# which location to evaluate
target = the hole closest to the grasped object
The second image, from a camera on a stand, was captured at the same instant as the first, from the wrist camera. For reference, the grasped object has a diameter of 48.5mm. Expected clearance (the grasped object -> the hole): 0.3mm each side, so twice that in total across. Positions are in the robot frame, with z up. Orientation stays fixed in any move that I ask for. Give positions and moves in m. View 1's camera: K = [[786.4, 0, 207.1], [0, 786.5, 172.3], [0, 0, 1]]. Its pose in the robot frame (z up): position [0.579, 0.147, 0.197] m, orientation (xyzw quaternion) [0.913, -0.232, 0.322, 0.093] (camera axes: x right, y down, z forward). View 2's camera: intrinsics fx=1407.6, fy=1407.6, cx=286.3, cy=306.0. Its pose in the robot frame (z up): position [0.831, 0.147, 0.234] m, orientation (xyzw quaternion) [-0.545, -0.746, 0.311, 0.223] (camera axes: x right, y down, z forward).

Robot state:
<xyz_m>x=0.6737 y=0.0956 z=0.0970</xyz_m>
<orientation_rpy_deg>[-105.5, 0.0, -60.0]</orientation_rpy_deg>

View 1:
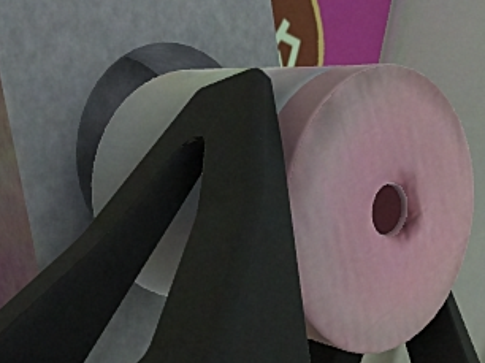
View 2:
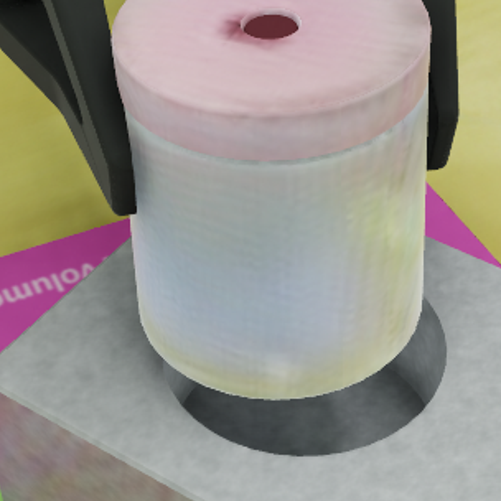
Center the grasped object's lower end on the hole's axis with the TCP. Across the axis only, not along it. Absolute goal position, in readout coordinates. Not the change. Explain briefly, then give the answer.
Now at x=0.6737 y=0.0956 z=0.0970
Move by x=0.0034 y=0.0053 z=0.0000
x: 0.6737 + 0.0034 = 0.6771
y: 0.0956 + 0.0053 = 0.1009
z: 0.0970 + 0.0000 = 0.0970
=> x=0.6771 y=0.1009 z=0.0970

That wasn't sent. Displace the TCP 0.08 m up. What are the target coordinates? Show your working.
Now at x=0.6737 y=0.0956 z=0.0970
Move by x=0.0000 y=0.0000 z=0.0800
x: 0.6737 + 0.0000 = 0.6737
y: 0.0956 + 0.0000 = 0.0956
z: 0.0970 + 0.0800 = 0.1770
=> x=0.6737 y=0.0956 z=0.1770
